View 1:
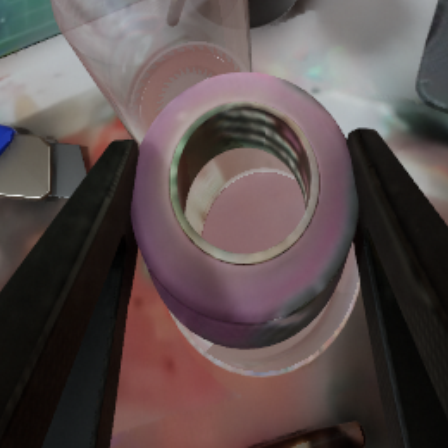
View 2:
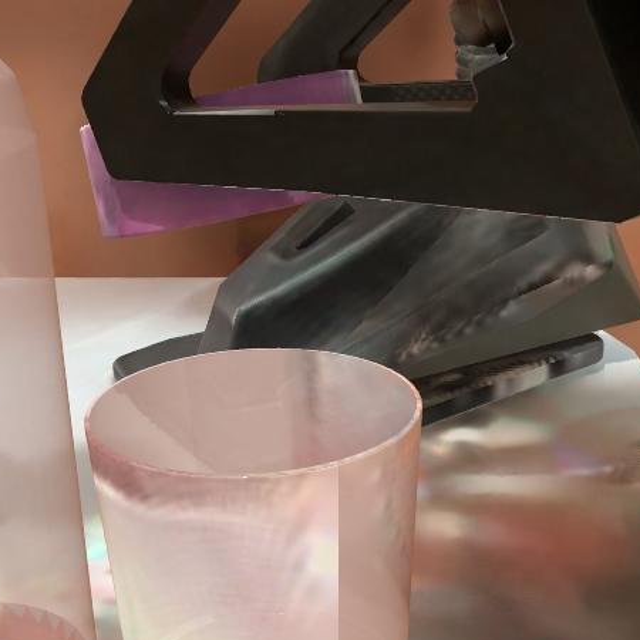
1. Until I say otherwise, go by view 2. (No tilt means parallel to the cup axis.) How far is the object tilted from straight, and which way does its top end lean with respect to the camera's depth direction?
9.9 degrees, top end away from the camera
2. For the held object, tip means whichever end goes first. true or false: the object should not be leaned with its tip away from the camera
false
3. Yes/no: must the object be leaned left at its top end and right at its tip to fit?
no
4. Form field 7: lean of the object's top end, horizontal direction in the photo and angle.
Left, 8.0°
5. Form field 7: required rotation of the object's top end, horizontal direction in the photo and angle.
Right, 8.0°
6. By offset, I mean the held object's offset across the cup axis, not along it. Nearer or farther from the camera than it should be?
nearer
